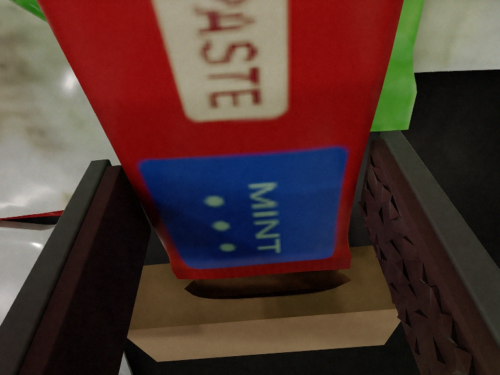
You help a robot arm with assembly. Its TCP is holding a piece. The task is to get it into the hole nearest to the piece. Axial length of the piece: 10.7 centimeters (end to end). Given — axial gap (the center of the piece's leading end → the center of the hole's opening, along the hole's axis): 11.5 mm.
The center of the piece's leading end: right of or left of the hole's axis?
left
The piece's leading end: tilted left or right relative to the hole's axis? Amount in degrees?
0 degrees
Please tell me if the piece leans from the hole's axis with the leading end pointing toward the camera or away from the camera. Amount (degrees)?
1 degree toward
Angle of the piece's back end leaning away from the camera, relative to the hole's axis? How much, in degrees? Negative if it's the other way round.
1
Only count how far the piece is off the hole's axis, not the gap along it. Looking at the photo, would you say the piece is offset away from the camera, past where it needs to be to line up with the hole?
No
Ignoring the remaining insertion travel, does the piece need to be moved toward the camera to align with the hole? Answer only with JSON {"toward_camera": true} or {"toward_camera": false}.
{"toward_camera": false}
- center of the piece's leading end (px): (262, 273)
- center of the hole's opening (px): (266, 283)
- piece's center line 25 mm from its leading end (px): (253, 224)
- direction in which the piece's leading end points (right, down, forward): [0.11, 0.63, 0.77]
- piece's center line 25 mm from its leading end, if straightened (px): (254, 225)
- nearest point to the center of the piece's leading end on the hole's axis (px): (263, 266)
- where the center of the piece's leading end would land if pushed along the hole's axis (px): (265, 290)
